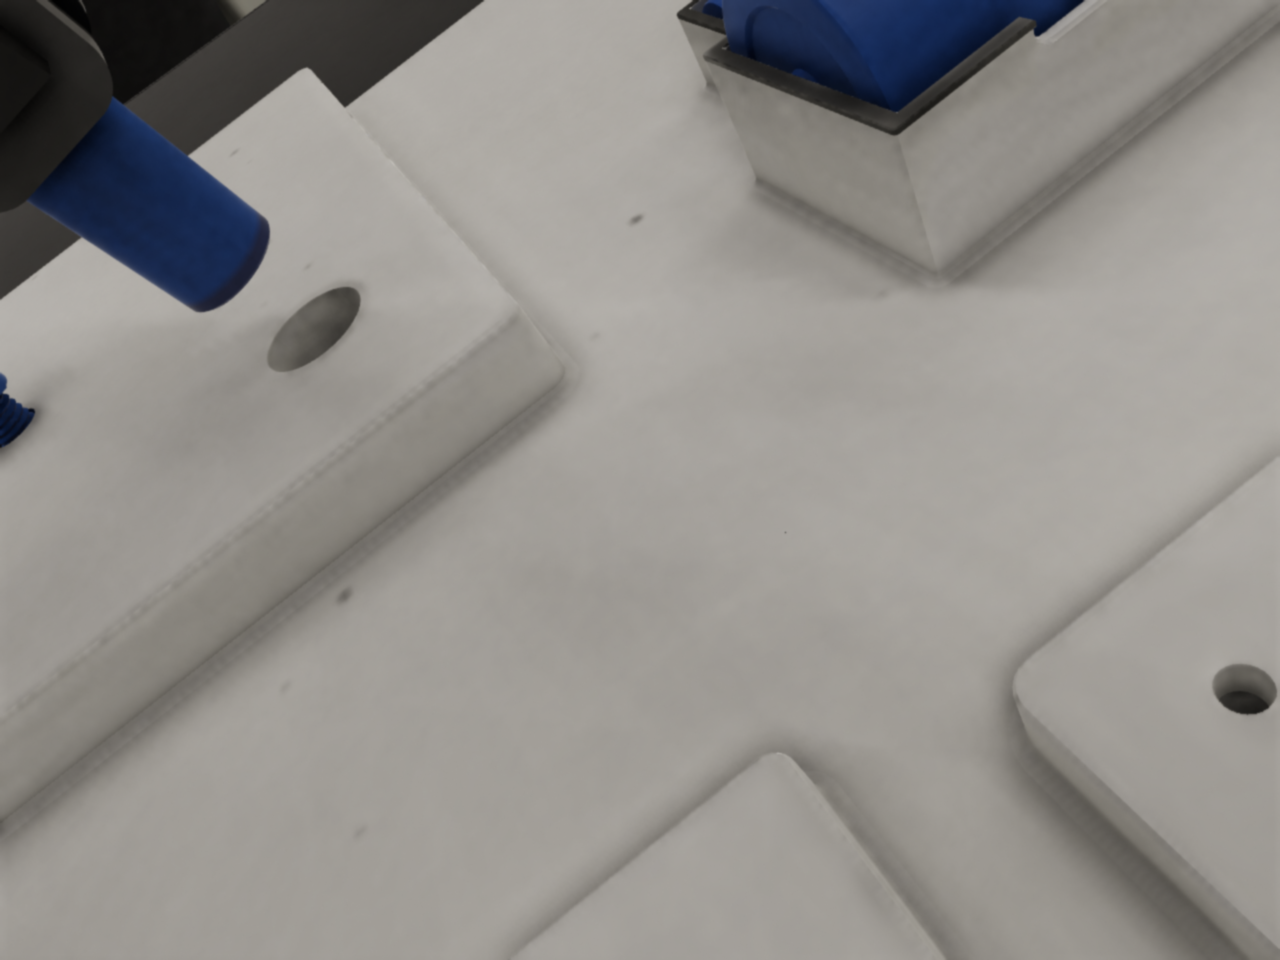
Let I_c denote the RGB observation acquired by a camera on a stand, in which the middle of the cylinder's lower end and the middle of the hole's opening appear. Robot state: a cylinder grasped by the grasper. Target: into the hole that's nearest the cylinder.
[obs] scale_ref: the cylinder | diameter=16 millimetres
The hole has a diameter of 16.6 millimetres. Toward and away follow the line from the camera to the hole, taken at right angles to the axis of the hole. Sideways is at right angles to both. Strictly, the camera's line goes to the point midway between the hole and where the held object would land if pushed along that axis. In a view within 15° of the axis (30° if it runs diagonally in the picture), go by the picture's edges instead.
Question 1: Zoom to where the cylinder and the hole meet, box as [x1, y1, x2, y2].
[0, 30, 440, 470]
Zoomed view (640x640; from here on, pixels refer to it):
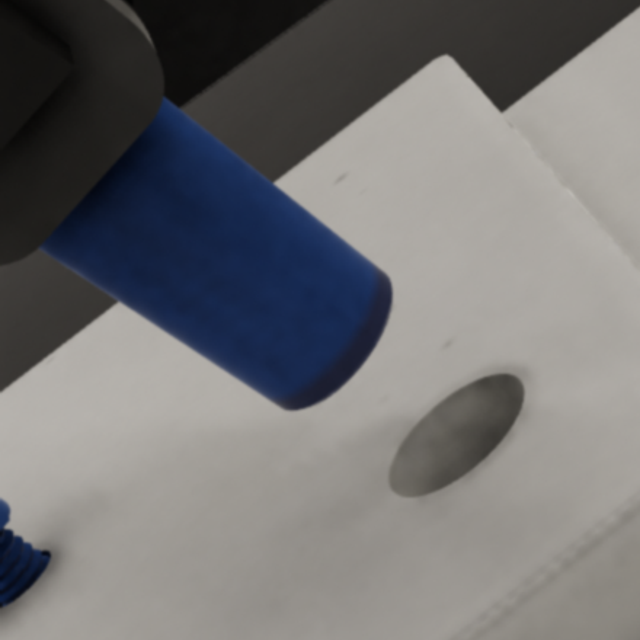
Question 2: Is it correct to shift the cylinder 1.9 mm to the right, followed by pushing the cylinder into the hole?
Not yet. Swing the cylinder's rear end 9 degrees to the right and 4 degrees further from the camera, pivoting on its lower end. Then make that move, and push it straight in.
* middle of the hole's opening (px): (454, 433)
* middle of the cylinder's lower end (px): (336, 342)
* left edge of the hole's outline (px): (391, 489)
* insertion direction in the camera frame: [0.44, 0.58, 0.69]
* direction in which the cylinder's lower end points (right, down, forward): [0.50, 0.43, 0.75]
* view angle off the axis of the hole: 66 degrees
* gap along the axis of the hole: 14.1 mm
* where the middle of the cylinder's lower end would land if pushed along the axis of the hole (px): (439, 445)
